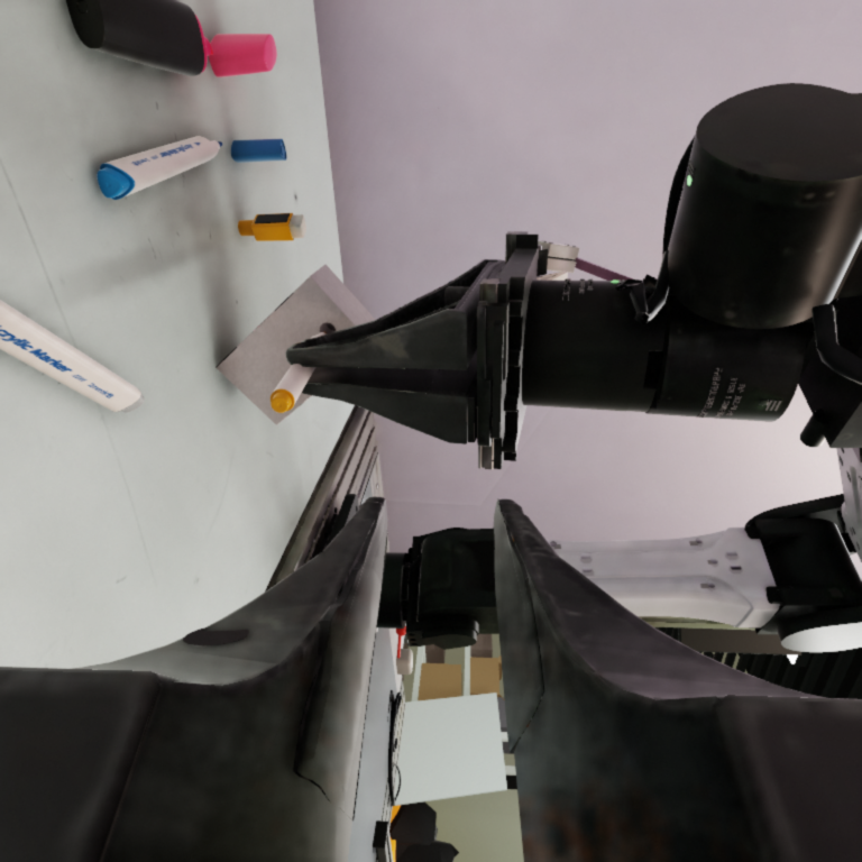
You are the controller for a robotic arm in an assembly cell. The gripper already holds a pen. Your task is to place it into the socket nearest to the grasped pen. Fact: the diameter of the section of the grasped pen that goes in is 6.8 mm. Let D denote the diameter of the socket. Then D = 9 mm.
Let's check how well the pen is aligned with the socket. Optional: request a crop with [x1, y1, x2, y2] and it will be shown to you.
[260, 270, 380, 390]
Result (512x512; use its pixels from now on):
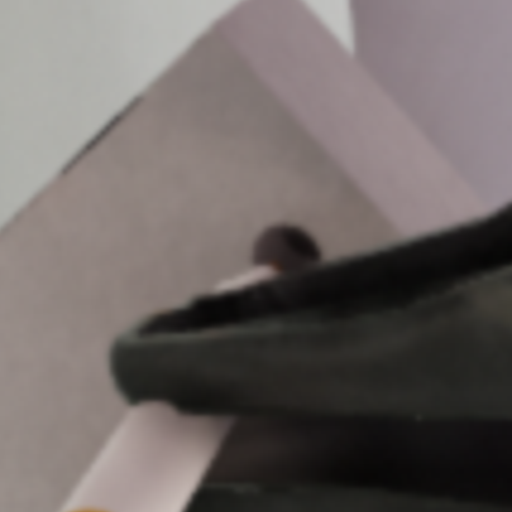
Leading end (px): (274, 269)
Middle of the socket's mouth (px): (286, 259)
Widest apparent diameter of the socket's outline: 75 px
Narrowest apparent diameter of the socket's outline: 66 px
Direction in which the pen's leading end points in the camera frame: [0.02, -0.46, 0.89]
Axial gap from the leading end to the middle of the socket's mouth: 10.2 mm
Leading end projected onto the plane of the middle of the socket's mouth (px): (294, 244)
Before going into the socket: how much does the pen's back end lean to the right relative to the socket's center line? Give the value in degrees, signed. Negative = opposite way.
+3
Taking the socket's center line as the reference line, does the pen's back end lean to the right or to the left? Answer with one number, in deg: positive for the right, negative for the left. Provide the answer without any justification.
+3
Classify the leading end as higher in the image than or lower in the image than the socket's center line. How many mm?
2.0 mm higher
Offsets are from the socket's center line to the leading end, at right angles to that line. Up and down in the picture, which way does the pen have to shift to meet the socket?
Down
